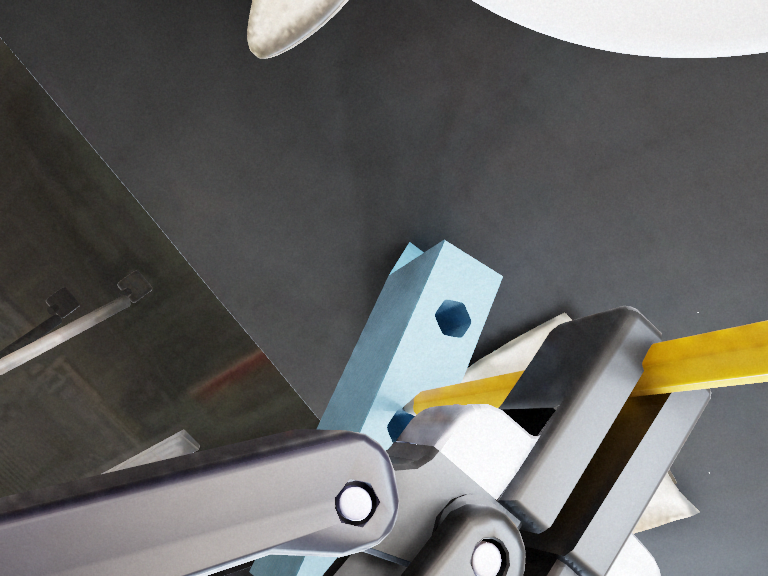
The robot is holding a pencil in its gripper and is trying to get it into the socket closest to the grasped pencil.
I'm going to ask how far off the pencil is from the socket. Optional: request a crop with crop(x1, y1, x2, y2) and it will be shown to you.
crop(340, 360, 490, 510)
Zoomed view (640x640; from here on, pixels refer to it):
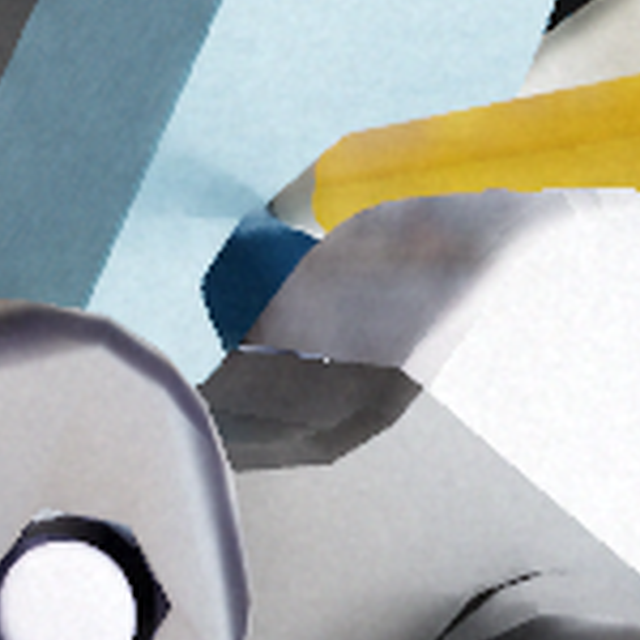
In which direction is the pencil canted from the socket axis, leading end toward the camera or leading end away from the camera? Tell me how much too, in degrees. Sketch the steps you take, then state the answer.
If it were straight, the pencil would be seen about 24° from end-on
It's seen about 25° from end-on
Its rear end leans 25 - 24 = 1° away from the camera, so its leading end points toward the camera
So: Toward, 1°
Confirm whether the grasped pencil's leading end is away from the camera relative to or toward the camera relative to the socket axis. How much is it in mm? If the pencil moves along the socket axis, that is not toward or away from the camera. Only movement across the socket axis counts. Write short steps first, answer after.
Leading end at (271, 208), socket at (287, 297)
Gap along the axis ≈ 0.6 mm
Pushed straight in, it lands at (268, 209)
Its miss has a component of 7.2 px toward the camera
Scale that way ≈ 13.86 px/mm
Offset = 7.2 / 13.86 = 0.5 mm
So: Toward, 0.5 mm
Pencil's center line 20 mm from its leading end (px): (411, 186)
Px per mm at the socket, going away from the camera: 13.9
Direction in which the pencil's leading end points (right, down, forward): [-0.39, 0.23, 0.89]
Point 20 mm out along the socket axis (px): (423, 284)
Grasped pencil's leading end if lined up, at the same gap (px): (290, 297)
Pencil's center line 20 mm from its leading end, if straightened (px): (406, 186)
